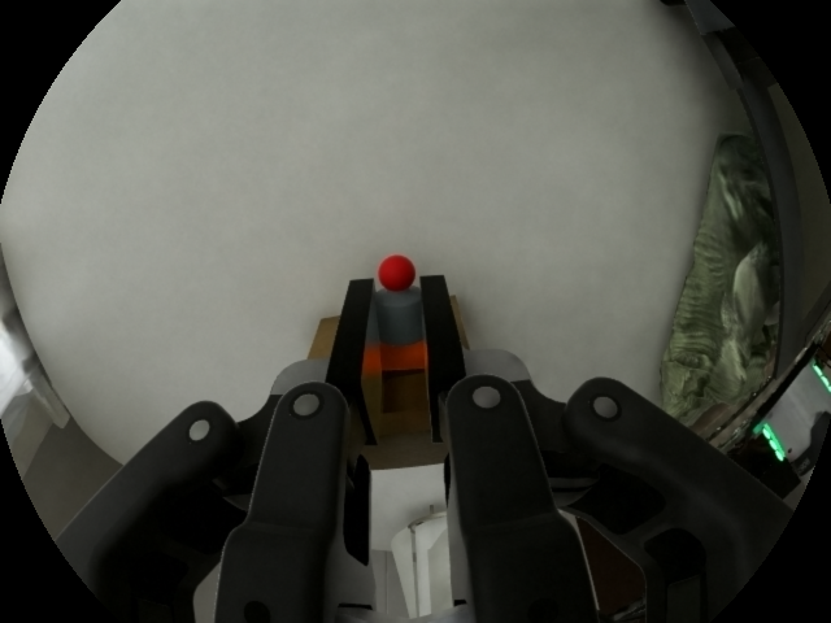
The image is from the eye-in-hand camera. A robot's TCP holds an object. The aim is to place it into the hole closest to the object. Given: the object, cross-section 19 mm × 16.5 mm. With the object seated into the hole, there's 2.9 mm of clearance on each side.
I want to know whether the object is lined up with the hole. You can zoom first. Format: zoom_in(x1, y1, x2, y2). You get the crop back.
zoom_in(300, 210, 530, 440)
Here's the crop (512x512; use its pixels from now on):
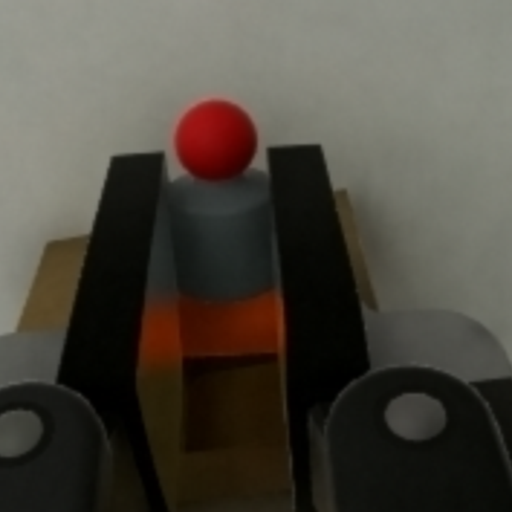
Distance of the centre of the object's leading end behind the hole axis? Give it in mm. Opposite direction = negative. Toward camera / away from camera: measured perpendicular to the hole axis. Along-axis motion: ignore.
5.1
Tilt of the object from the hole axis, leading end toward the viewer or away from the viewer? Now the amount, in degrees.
5.0° toward
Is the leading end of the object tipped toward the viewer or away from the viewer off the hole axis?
Toward
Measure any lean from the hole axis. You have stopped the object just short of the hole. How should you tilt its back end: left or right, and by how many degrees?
Left, 8.4°
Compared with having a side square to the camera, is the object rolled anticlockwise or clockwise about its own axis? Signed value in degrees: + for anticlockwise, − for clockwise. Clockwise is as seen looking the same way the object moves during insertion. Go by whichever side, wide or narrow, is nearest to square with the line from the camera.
-4.1
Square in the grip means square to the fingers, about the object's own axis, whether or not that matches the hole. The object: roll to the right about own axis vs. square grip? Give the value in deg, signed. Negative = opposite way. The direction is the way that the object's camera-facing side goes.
-1.2
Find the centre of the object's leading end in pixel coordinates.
x=231, y=319
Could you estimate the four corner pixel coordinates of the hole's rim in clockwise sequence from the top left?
x=169, y=323, x=314, y=299, x=334, y=432, x=157, y=456
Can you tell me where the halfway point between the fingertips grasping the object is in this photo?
x=223, y=225
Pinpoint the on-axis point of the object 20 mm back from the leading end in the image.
x=218, y=186
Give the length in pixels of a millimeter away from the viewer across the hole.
5.3
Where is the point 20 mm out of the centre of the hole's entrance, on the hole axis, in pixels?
x=208, y=258
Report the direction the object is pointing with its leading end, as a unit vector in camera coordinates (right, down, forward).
[0.06, 0.88, 0.47]
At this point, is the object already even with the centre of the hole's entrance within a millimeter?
No
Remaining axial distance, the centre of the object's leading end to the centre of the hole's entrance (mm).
5.3 mm
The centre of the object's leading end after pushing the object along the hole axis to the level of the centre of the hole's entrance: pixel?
x=239, y=346
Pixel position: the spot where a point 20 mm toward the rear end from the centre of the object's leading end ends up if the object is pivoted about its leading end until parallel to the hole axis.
x=197, y=198
